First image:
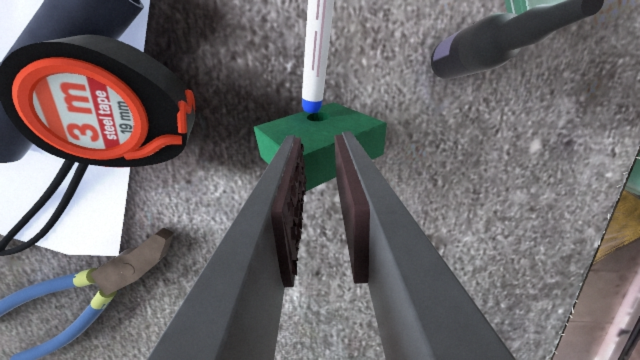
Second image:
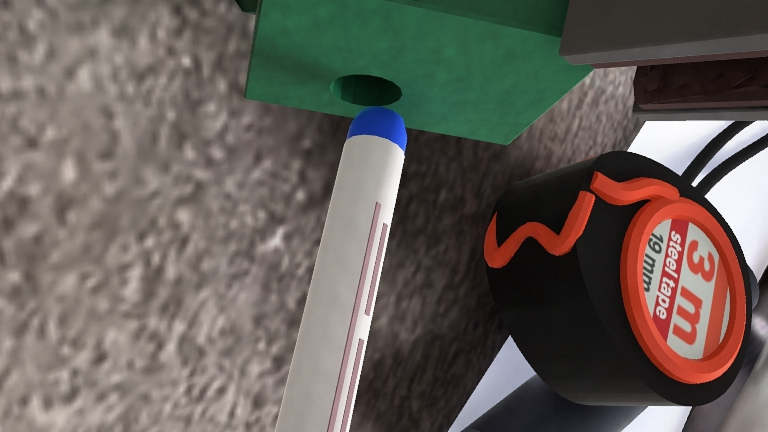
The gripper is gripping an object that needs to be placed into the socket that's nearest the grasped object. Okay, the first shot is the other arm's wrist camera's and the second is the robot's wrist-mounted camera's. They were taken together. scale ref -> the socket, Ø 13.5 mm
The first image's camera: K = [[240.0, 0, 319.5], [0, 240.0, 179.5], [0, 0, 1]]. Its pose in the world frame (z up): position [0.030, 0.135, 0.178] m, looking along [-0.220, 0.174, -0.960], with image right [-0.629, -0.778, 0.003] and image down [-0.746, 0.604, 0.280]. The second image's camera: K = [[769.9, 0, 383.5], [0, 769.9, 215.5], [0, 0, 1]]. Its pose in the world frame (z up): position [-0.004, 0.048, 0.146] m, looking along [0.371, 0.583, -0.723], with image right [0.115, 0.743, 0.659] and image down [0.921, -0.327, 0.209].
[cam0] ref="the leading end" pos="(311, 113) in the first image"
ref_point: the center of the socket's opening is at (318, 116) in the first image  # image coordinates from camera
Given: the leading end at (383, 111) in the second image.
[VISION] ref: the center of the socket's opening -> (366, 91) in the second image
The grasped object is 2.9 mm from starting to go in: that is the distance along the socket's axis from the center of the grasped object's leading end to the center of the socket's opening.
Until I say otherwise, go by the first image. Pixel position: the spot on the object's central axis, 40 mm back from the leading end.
(318, 31)
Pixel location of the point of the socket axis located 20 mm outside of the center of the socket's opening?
(315, 80)
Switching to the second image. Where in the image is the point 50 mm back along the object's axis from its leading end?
(325, 369)
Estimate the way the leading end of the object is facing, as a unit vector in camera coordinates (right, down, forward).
[0.19, -0.90, 0.40]
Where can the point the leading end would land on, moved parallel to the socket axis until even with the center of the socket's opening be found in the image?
(384, 97)
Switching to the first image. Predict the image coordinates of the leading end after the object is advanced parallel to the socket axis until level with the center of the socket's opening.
(311, 117)
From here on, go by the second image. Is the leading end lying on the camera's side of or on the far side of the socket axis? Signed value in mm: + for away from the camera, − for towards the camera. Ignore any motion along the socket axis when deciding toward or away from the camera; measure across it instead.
2
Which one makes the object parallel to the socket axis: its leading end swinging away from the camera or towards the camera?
towards
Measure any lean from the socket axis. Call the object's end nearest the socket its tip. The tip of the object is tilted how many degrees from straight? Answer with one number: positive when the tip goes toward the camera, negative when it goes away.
-8°
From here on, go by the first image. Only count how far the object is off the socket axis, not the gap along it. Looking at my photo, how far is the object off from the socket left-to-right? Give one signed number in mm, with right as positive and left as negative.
-4 mm
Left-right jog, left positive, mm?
-4 mm
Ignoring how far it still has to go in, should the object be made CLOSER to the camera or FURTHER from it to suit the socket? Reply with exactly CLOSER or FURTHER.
FURTHER
